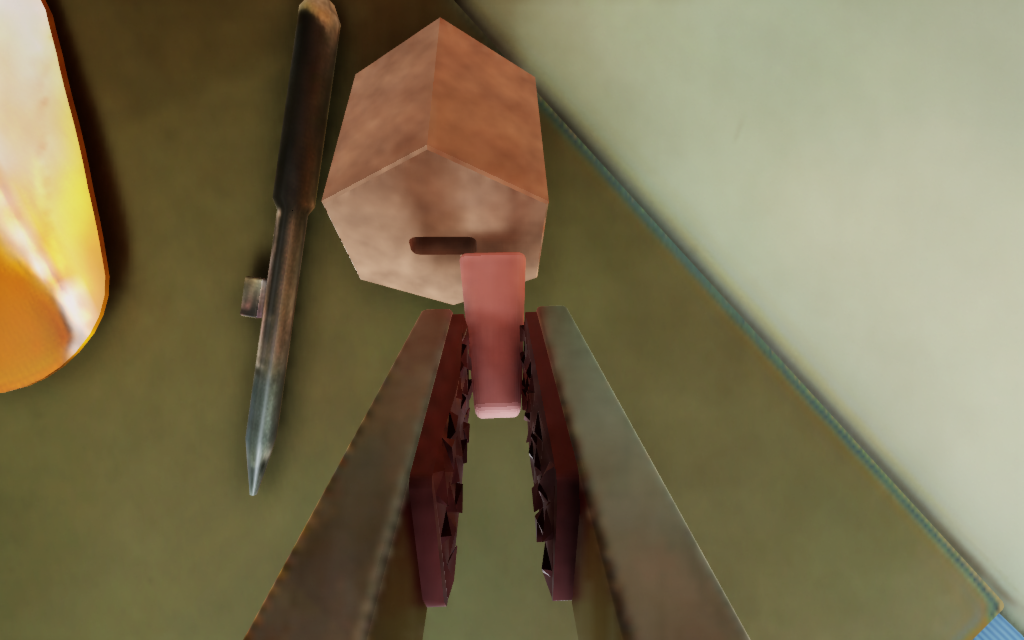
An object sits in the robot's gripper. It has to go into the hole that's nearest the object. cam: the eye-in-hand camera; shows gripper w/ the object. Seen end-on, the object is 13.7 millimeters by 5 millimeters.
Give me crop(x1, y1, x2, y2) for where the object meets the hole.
crop(350, 170, 680, 500)
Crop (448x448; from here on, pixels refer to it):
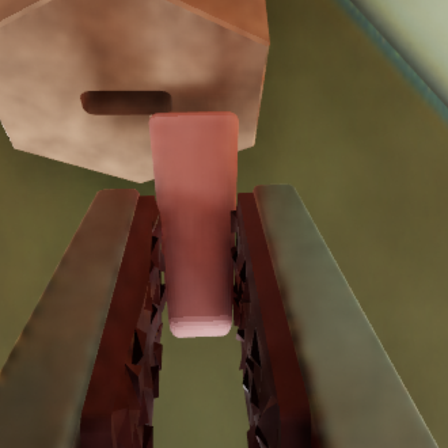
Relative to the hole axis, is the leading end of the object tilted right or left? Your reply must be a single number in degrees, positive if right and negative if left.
-1
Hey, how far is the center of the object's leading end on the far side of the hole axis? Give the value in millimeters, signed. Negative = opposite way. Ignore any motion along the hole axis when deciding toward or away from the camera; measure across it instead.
-3.9
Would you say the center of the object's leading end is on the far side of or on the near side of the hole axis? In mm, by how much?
Near side, 3.9 mm
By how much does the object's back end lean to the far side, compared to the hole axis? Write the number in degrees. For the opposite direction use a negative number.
0
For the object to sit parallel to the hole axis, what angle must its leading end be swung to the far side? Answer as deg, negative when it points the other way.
0
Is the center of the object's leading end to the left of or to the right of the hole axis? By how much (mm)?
Right, 10.6 mm
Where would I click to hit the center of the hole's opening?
x=127, y=103
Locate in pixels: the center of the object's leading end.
x=193, y=118
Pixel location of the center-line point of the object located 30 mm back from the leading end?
x=200, y=303
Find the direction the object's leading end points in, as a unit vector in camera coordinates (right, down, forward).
[-0.05, -0.87, 0.49]
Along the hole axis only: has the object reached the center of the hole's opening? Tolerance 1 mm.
No
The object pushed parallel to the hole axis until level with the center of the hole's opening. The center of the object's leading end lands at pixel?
x=193, y=90
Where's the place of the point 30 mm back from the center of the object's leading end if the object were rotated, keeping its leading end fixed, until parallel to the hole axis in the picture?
x=196, y=303
